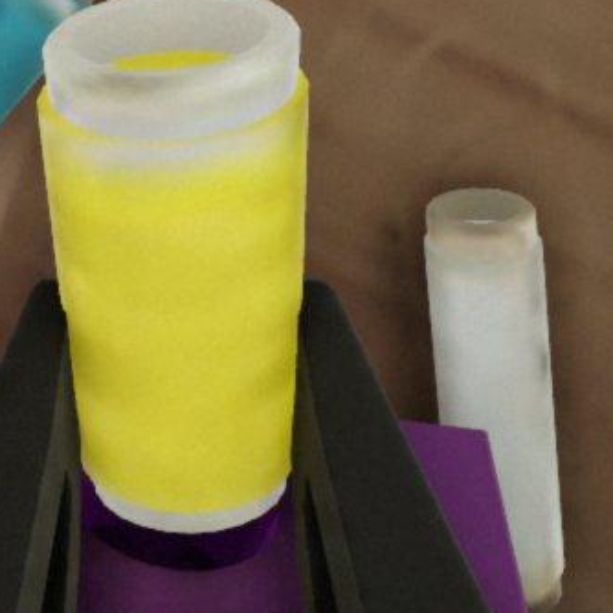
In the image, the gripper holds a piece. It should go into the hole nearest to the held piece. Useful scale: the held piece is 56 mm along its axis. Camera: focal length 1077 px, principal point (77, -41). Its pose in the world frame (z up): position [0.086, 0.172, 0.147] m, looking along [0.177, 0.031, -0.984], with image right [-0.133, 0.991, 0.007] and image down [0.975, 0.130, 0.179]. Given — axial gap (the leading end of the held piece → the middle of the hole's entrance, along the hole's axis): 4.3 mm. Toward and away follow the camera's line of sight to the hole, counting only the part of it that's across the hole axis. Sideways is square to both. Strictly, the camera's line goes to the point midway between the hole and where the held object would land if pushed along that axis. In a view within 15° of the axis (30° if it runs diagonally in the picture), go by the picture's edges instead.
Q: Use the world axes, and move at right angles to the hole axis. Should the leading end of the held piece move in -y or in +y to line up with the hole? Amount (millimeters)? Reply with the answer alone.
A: -y, 0.8 mm
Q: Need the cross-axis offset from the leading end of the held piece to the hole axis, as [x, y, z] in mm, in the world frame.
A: [0.0, -0.8, 0.0]
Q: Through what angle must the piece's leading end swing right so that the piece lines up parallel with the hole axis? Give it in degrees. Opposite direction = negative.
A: -15
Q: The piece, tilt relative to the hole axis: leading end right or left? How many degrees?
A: Right, 15°
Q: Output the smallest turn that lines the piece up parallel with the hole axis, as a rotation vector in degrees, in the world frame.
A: [-6, 8, -11]
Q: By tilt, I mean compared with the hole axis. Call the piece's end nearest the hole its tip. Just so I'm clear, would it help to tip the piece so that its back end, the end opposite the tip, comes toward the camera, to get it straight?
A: Yes
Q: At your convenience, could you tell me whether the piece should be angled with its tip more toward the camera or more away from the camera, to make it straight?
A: Away
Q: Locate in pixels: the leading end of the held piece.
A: (189, 482)
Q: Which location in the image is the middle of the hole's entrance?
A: (174, 499)
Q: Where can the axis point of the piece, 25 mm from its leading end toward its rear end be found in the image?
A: (178, 314)
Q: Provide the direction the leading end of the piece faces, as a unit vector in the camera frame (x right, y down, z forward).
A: [0.09, 0.84, 0.53]
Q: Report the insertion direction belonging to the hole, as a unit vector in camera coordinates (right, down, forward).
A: [-0.12, 0.75, 0.65]
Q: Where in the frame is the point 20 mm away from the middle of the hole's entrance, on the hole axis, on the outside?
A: (213, 405)
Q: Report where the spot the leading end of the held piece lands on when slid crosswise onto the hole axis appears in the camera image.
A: (181, 481)
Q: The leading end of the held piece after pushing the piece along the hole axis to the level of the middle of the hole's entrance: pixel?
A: (181, 500)
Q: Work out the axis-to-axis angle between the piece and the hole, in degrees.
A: 15°
